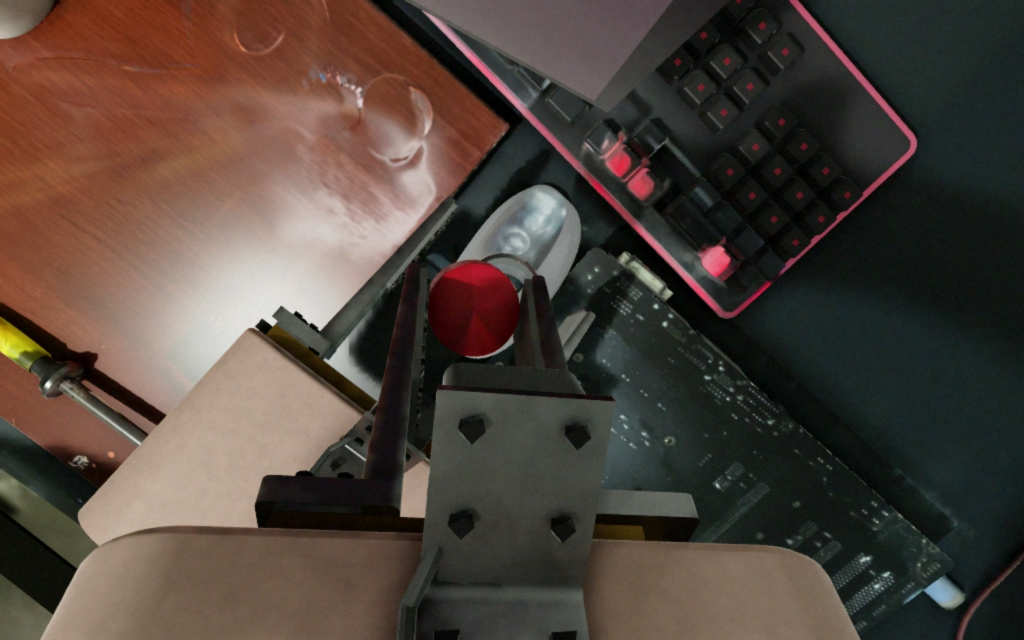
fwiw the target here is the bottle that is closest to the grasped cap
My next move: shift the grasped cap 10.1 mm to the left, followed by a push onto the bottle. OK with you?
Not yet. That move goes the wrong way. Swing the grasped cap's rear end 8 degrees to the left and 4 degrees toward the bottom of the picture, pivoting on its leading end. Shift the grasped cap 10.1 mm to the right. Then push it straight on.
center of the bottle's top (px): [501, 300]
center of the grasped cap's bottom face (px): [471, 304]
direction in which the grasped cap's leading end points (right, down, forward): [-0.12, -0.14, 0.98]
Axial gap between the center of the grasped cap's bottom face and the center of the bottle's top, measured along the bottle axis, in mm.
Unclear from nearly end-on: about 0 to 9 mm. A look from the side would help.
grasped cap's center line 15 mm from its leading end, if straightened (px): [466, 313]
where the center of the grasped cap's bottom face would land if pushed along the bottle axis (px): [472, 301]
